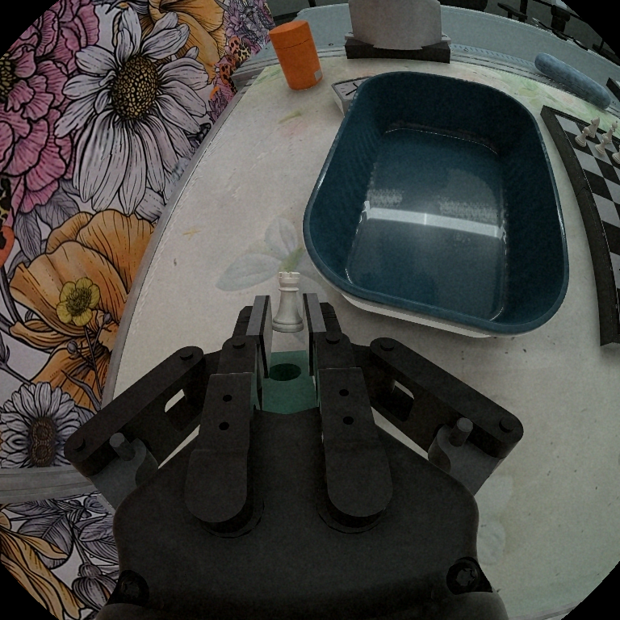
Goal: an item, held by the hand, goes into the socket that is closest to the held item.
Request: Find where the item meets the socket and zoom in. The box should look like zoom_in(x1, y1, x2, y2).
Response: zoom_in(230, 250, 400, 420)
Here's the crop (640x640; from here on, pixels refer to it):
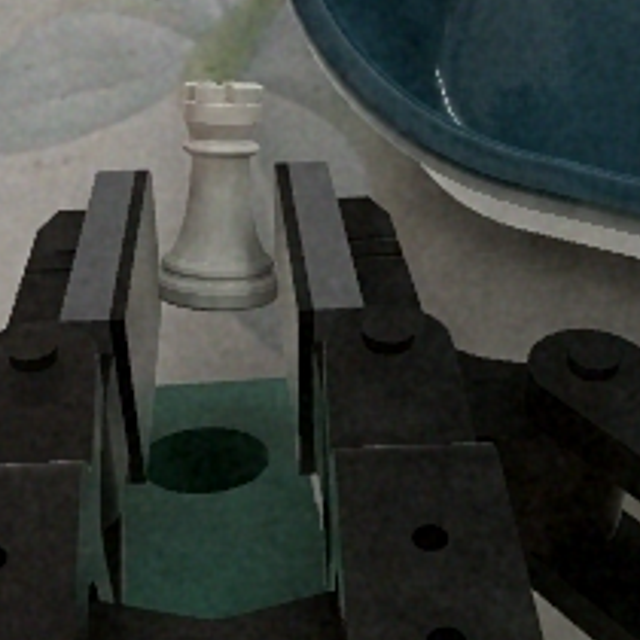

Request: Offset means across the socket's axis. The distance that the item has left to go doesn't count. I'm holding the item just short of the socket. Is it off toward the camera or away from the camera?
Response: It's off away from the camera.

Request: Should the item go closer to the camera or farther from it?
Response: Closer
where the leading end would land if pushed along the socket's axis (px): [226, 445]
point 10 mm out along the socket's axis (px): [199, 396]
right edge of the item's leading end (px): [279, 296]
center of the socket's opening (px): [204, 458]
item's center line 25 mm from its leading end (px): [222, 113]

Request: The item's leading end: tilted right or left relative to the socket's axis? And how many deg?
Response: left, 5°

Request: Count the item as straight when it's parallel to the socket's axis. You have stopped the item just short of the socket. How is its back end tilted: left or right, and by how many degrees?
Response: Right, 5°

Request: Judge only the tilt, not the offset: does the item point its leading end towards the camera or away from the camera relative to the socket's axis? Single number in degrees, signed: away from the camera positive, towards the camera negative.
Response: -5

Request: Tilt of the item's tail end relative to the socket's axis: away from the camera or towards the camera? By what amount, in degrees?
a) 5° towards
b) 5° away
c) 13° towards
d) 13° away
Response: b

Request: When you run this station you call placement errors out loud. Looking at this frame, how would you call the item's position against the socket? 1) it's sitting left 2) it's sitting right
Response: 2

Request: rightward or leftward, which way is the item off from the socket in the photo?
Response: rightward
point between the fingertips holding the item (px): [215, 256]
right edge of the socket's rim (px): [269, 454]
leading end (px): [216, 295]
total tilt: 7°
